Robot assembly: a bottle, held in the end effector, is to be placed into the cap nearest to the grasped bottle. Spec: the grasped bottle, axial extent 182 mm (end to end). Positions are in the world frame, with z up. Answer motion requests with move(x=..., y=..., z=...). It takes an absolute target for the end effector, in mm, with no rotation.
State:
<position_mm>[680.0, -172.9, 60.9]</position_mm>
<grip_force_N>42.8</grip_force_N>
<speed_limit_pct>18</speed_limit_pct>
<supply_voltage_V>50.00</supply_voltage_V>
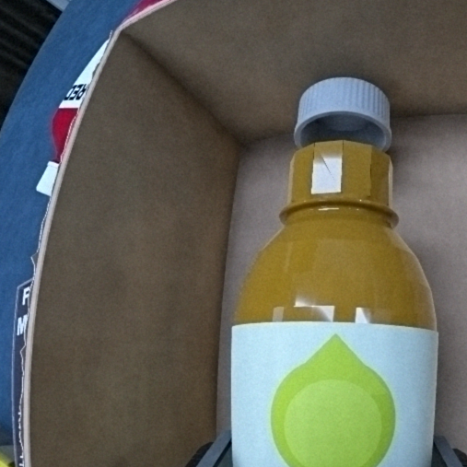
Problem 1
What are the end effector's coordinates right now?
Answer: [680.0, -172.9, 60.9]

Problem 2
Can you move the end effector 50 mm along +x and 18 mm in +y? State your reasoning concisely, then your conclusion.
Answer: Now at [680.0, -172.9, 60.9]
Move by [50.0, 18.0, 0.0]
x: 680.0 + 50.0 = 730.0
y: -172.9 + 18.0 = -154.9
z: 60.9 + 0.0 = 60.9
=> move(x=730.0, y=-154.9, z=60.9)
